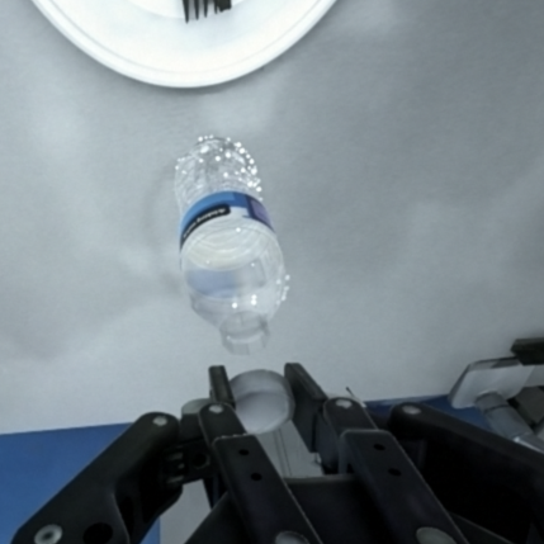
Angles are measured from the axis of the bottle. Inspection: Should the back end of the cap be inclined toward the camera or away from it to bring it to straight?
The back end should be inclined 6.3° away from the camera.
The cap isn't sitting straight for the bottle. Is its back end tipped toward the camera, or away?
Toward
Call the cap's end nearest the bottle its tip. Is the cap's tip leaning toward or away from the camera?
It's leaning away from the camera.
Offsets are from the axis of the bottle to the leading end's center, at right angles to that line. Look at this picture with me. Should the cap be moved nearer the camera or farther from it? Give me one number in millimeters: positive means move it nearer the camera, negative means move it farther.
-3 mm
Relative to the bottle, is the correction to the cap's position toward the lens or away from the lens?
Away from the lens
